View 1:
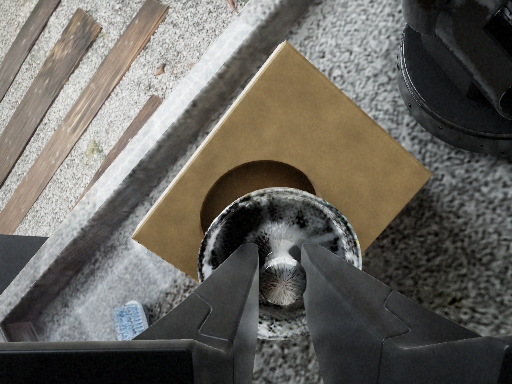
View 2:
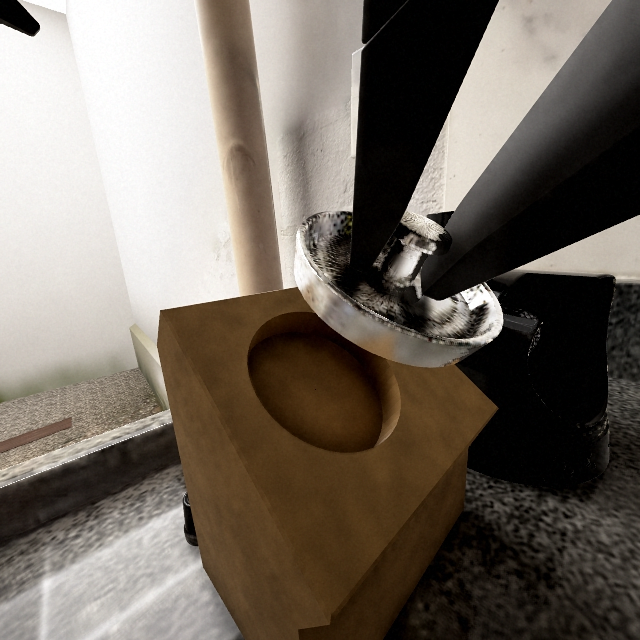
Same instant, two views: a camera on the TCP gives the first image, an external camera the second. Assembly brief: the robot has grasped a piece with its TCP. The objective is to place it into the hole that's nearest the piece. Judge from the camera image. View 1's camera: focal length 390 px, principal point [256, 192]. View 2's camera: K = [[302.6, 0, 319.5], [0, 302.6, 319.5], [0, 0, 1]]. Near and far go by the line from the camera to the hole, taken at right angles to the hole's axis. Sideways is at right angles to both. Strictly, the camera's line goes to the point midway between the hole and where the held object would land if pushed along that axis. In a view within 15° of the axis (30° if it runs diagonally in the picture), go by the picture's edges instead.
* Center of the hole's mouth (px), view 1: [263, 223]
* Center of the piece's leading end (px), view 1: [277, 256]
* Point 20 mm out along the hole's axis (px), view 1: [271, 243]
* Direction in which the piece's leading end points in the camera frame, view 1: [-0.02, -0.25, 0.97]
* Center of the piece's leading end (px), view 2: [385, 292]
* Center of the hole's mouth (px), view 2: [329, 370]
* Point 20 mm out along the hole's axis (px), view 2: [362, 322]
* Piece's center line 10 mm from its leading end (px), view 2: [407, 254]
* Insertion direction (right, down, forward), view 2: [-0.39, 0.68, 0.62]
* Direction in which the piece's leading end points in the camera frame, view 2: [-0.31, 0.71, 0.63]
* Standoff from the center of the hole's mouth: 30.0 mm
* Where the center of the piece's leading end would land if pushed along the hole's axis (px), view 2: [330, 370]
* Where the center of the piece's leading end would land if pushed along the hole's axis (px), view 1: [264, 223]

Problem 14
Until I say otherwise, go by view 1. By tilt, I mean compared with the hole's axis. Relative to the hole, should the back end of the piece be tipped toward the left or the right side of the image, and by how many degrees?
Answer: Toward the right side, 5 degrees

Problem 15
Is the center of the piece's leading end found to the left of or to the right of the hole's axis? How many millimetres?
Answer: Right, 0.2 mm
